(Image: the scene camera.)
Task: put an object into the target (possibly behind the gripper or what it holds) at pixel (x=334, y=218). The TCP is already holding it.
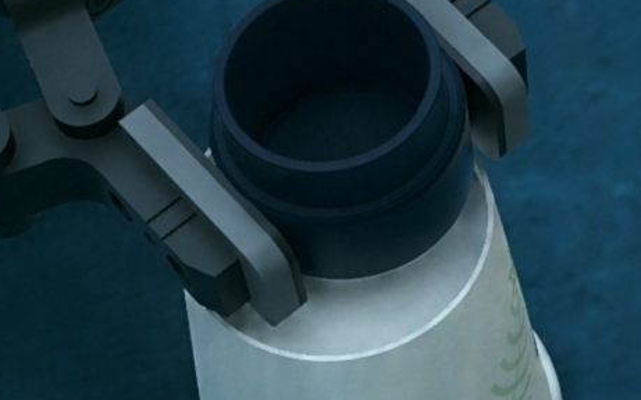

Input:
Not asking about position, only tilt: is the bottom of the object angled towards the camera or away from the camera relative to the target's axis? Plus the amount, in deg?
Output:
1 deg towards
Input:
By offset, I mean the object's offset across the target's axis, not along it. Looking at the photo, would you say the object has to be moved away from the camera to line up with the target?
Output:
No
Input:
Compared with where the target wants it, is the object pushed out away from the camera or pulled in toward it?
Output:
Pushed out
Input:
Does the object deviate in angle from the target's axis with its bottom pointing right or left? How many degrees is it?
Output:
1 deg right
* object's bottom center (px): (350,177)
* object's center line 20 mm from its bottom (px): (335,111)
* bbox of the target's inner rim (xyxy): [182, 91, 486, 355]
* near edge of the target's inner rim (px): (361,353)
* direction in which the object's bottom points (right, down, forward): [0.14, 0.48, 0.86]
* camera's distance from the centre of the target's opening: 38.9 cm
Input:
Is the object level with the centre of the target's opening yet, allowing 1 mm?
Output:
no
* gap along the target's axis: 5.1 mm
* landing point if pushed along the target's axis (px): (353,192)
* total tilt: 1 deg
